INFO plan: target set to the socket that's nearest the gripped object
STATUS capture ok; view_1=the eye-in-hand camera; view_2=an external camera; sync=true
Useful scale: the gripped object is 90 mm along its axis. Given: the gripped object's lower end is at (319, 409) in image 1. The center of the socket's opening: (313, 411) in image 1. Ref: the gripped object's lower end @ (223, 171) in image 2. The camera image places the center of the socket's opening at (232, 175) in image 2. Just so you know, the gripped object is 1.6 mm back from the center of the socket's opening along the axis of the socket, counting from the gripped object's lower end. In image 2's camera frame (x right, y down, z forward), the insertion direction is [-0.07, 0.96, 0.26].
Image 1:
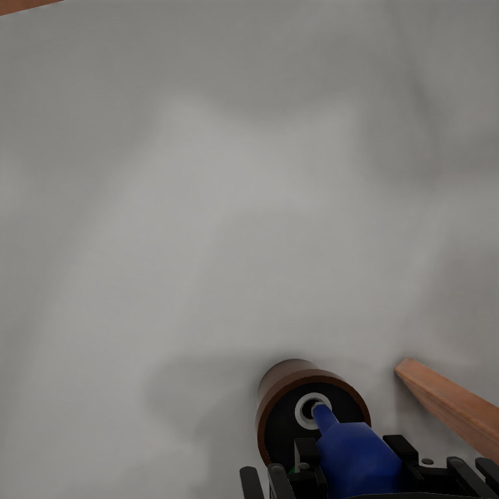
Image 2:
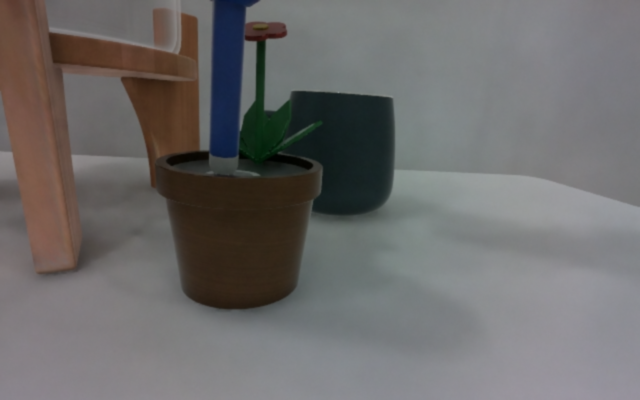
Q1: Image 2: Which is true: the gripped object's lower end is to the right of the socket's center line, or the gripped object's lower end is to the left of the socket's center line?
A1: Left
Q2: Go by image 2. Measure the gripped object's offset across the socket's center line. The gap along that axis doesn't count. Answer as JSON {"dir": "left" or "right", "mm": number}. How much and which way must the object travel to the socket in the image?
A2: {"dir": "right", "mm": 3.3}
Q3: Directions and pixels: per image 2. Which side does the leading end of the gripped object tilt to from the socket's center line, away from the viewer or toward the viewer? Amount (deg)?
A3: Away, 8°
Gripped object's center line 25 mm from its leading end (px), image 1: (328, 425)
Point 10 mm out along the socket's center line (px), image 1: (318, 419)
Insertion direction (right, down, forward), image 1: [-0.13, -0.06, 0.99]
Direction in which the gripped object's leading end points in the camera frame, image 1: [-0.04, 0.04, 1.00]
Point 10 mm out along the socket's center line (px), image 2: (232, 149)
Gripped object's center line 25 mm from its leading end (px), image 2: (225, 105)
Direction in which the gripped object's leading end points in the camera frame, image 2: [-0.13, 0.92, 0.37]
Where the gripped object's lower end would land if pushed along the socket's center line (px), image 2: (223, 175)
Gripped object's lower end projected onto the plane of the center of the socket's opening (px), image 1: (318, 408)
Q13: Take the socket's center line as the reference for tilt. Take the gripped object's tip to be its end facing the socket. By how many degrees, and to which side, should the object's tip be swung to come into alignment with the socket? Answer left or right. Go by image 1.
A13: 5 degrees, left
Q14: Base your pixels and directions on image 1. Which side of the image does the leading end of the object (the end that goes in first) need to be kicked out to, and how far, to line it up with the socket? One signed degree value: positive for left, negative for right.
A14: 5°
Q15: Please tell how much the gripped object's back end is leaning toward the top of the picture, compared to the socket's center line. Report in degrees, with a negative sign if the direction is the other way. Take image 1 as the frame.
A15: +6
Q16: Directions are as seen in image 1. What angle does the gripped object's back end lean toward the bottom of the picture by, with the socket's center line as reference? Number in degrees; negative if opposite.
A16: -6
